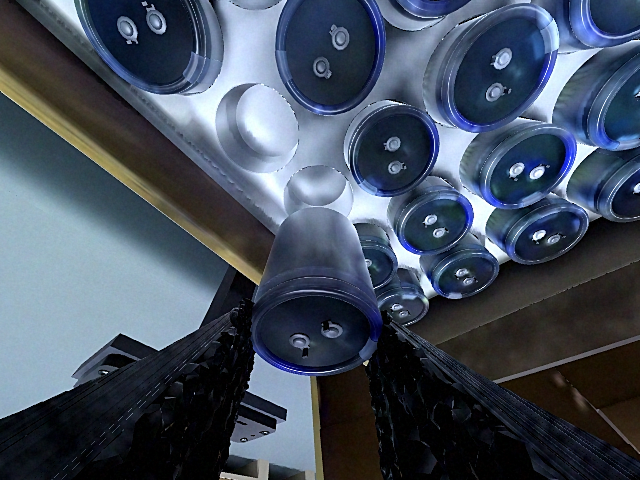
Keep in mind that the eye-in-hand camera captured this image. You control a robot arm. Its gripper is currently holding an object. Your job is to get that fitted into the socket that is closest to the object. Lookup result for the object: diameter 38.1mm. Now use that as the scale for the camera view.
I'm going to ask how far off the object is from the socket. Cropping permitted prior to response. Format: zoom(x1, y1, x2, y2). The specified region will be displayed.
zoom(190, 100, 520, 430)
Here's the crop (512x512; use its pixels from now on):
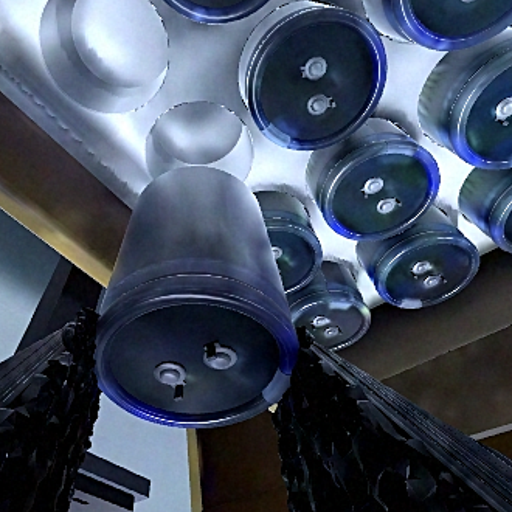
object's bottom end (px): [197, 224]
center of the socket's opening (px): [199, 156]
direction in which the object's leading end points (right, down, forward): [0.00, -0.51, 0.86]
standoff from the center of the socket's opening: 33 mm
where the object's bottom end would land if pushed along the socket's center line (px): [197, 173]
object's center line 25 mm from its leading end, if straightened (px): [197, 284]
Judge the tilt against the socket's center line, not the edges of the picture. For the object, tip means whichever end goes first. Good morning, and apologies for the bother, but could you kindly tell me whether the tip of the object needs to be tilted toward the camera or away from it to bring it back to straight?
Toward
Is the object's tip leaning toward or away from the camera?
It's leaning away from the camera.
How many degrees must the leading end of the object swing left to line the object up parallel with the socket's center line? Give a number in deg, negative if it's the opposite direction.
1
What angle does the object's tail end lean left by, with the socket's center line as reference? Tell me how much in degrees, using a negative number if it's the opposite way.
1
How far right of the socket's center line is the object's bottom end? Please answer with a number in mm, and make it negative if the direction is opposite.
-1
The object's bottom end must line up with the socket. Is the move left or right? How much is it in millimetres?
1 mm right
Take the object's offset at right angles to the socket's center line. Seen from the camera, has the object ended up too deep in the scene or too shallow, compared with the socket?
Too deep
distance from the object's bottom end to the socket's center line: 7 mm
